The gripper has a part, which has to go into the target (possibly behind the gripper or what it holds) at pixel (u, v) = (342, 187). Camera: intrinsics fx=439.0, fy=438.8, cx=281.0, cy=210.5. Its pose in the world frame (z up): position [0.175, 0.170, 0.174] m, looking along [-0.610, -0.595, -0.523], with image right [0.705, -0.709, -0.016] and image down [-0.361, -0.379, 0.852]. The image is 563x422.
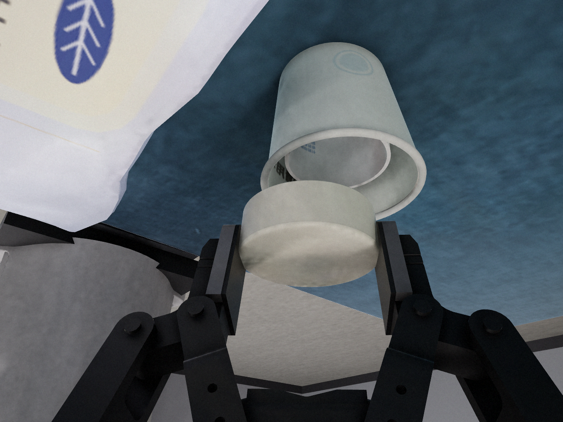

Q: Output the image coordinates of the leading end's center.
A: (308, 218)

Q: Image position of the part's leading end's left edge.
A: (243, 220)

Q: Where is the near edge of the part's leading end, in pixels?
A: (303, 179)

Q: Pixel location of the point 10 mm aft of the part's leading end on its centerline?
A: (308, 239)

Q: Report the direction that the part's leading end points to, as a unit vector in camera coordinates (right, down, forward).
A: [0.03, -0.85, 0.53]

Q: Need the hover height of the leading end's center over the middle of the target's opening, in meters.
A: 0.0220

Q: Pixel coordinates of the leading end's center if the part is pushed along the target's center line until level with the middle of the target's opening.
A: (307, 174)

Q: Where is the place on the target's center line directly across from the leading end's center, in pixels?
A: (344, 229)

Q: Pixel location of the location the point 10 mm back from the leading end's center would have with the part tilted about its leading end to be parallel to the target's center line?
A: (308, 239)

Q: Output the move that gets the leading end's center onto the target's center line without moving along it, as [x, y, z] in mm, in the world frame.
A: [4.7, -18.0, 0.0]

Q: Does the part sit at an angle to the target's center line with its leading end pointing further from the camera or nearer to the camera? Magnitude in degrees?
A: 1° further

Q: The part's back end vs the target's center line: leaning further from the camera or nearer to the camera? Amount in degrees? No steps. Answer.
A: 1° nearer

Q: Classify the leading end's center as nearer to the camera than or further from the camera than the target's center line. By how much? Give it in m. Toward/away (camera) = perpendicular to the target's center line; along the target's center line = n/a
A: 0.0111 m nearer

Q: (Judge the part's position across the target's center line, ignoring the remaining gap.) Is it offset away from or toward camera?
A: Toward

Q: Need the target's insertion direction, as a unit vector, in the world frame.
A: [0.00, 0.00, -1.00]

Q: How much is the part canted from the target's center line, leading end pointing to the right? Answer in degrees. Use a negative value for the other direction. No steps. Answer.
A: +1

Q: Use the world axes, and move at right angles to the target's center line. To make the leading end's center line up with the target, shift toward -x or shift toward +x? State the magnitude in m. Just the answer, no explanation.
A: 0.0047 m +x

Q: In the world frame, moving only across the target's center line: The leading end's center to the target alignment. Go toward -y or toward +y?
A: -y
